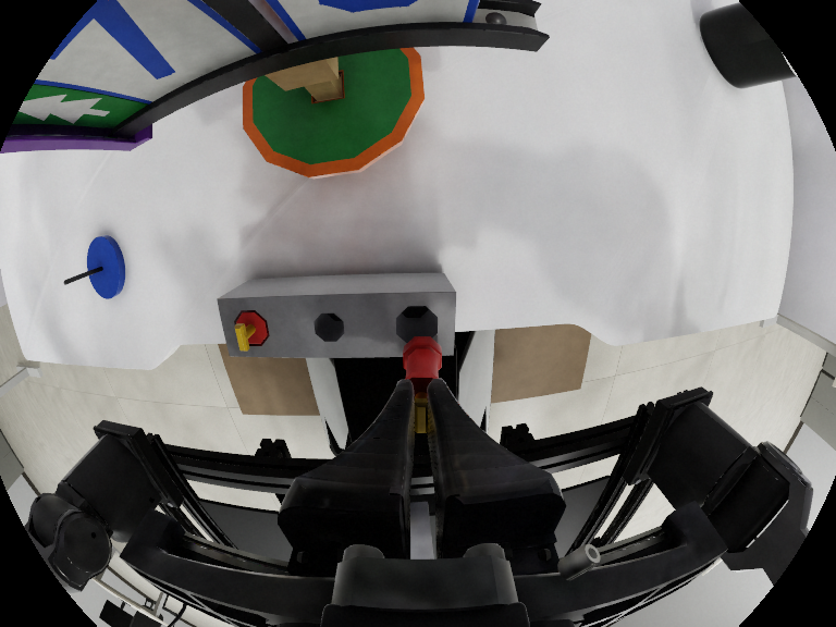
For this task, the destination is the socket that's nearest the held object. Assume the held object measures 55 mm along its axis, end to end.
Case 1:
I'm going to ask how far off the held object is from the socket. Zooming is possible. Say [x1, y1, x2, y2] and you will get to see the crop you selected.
[330, 290, 500, 460]
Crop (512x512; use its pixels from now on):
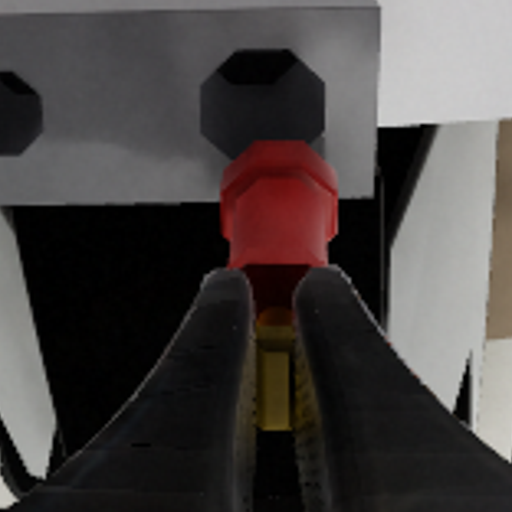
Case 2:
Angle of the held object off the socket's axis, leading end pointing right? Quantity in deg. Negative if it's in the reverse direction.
+4
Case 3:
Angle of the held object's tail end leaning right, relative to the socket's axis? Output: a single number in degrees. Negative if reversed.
-4
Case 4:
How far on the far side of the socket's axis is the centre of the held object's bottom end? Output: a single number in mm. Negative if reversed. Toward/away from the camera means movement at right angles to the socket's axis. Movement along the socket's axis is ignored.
+13.0
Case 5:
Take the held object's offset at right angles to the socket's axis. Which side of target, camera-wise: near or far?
Far.
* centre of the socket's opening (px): (262, 108)
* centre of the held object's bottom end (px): (279, 188)
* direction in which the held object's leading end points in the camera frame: [0.02, -0.34, 0.94]
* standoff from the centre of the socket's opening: 5.2 mm
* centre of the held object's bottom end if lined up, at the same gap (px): (264, 120)
